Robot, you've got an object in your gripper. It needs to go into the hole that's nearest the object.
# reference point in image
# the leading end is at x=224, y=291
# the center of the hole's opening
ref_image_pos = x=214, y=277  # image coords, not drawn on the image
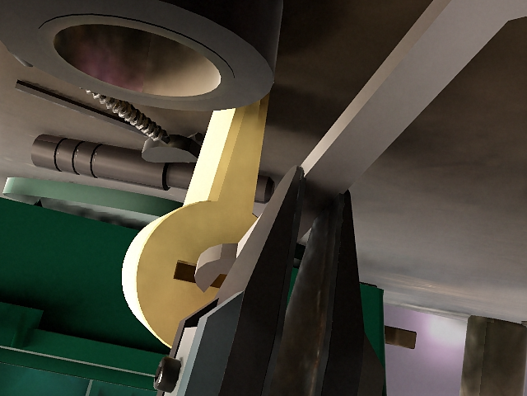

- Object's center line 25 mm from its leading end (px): x=264, y=245
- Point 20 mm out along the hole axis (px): x=237, y=280
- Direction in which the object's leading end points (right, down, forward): [-0.44, 0.57, 0.69]
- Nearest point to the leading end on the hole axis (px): x=217, y=278
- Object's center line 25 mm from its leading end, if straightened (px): x=256, y=298
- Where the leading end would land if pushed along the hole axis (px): x=220, y=290

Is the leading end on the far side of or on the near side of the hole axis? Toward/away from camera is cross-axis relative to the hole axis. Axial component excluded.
Far side

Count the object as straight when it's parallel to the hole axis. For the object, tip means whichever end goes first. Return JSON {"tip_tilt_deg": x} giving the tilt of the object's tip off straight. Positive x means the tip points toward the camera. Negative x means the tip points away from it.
{"tip_tilt_deg": 3}

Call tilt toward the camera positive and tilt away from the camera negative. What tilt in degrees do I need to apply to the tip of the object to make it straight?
-3°

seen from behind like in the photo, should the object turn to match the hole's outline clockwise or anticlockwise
anticlockwise

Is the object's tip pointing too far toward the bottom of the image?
Yes
